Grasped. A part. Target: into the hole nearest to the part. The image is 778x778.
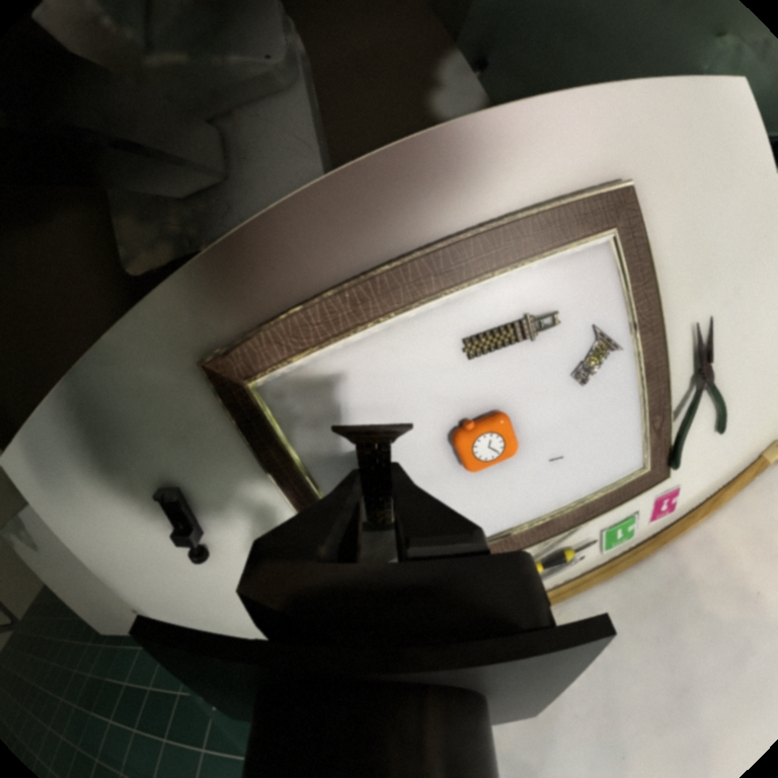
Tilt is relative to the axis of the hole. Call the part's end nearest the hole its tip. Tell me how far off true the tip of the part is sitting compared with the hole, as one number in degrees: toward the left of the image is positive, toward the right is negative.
2°

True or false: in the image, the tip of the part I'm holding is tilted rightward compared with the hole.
False

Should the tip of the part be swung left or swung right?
It should be swung right.

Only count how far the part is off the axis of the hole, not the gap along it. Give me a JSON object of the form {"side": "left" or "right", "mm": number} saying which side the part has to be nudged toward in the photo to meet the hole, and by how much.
{"side": "left", "mm": 2.2}

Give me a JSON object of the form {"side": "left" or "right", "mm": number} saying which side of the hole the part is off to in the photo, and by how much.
{"side": "right", "mm": 2.2}

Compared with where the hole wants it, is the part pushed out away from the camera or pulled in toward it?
Pulled in
